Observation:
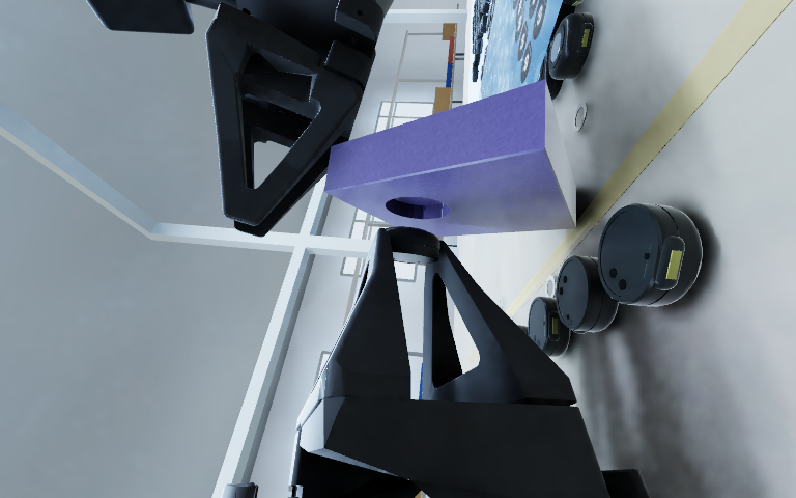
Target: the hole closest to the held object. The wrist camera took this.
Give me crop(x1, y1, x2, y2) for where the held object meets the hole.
crop(350, 140, 480, 270)
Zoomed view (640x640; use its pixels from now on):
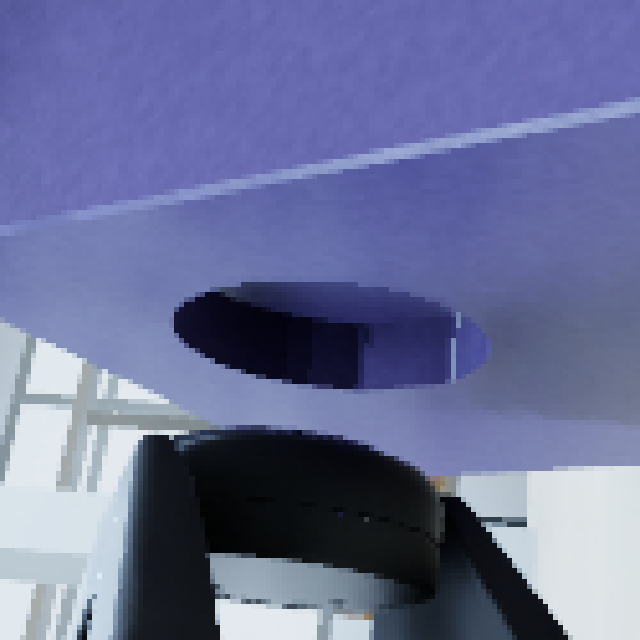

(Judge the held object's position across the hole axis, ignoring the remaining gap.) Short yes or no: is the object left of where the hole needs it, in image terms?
Yes

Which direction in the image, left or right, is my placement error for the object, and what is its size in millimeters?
Left, 2.9 mm

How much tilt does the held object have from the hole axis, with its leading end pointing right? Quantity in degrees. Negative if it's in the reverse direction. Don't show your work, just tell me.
1

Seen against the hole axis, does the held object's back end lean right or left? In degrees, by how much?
Left, 1 degree

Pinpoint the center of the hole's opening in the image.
(331, 341)

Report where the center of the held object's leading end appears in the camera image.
(290, 453)

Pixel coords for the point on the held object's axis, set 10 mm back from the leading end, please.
(278, 557)

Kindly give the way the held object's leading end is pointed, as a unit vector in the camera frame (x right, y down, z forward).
[0.12, -0.98, 0.18]

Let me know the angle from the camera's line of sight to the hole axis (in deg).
71 degrees

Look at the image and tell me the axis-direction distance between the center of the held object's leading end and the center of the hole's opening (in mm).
12.4 mm

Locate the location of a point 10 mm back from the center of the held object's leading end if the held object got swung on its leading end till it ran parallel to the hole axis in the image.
(279, 557)

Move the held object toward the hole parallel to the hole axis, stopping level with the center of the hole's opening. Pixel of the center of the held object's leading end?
(302, 327)

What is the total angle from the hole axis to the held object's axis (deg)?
1 degree
